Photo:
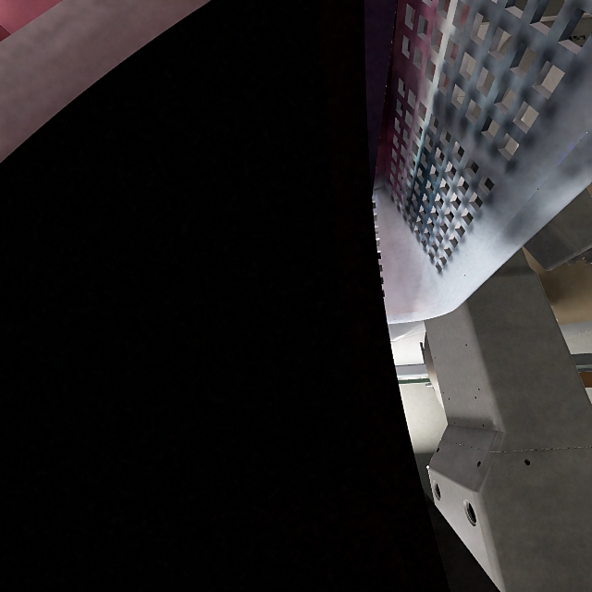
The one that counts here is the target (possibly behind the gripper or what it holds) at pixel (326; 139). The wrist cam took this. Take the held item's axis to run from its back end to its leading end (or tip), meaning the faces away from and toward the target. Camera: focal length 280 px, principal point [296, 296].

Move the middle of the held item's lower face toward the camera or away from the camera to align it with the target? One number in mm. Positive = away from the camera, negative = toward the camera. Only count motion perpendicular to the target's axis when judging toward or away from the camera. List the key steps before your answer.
Leading end at [282, 331], target at [326, 139]
Gap along the axis ≈ 90.6 mm
Pushed straight on, it lands at [275, 175]
Its miss has a component of 29.9 px away from the camera
Scale that way ≈ 1.54 px/mm
Offset = 29.9 / 1.54 = 19.4 mm
Answer: -19.4
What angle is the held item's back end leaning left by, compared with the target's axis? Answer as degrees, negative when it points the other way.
-1
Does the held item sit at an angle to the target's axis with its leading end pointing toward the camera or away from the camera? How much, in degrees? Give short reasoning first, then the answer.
If it were straight, the held item would be seen about 76° from end-on
It's seen about 68° from end-on
Its back end leans 76 - 68 = 8° toward the camera, so its leading end points away from the camera
Answer: away, 8 degrees
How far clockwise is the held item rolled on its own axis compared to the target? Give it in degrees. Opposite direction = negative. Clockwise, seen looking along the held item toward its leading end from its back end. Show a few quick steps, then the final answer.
Across its leading end, its midline runs from [223, 338] to [344, 323]
Matched to the target, that would run from [223, 338] to [344, 322]
So it's rolled about 0°
Answer: 0
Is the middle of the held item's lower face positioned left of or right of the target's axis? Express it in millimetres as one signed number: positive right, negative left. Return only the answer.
-28.1
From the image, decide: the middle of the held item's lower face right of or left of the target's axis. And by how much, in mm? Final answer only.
left, 28.1 mm
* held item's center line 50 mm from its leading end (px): [287, 459]
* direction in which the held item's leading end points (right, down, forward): [-0.06, -0.87, 0.48]
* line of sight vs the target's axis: 40 degrees
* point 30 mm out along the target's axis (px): [332, 187]
